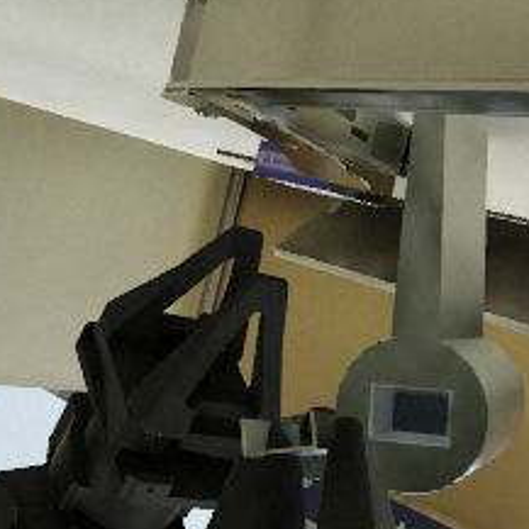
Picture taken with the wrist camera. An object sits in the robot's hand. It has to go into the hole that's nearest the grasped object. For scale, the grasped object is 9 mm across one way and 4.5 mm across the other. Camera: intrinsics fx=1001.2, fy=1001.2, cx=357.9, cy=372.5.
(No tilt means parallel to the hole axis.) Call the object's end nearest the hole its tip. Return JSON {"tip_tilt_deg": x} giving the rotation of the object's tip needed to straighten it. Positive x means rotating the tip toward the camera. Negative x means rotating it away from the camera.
{"tip_tilt_deg": 9.6}
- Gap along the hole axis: 35.6 mm
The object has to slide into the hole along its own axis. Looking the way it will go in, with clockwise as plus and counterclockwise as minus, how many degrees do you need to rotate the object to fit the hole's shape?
+11.1°
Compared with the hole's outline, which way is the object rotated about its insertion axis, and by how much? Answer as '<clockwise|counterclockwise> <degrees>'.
counterclockwise 11.1
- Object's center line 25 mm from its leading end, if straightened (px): [251, 460]
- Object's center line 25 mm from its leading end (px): [278, 433]
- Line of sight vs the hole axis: 17.0°
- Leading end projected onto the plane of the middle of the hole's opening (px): [400, 415]
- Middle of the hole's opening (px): [409, 415]
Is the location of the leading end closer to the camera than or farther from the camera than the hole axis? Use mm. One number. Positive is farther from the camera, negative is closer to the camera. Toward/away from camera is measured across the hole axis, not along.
1.7
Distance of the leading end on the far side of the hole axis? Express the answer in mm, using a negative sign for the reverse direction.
1.7
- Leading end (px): [327, 437]
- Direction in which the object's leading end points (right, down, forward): [0.20, 0.08, 0.98]
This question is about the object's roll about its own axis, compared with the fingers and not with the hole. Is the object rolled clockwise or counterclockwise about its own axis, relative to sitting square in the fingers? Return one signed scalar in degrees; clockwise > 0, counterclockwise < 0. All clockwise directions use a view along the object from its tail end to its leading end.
-1.3
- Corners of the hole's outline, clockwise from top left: [374, 385], [449, 392], [446, 445], [371, 437]
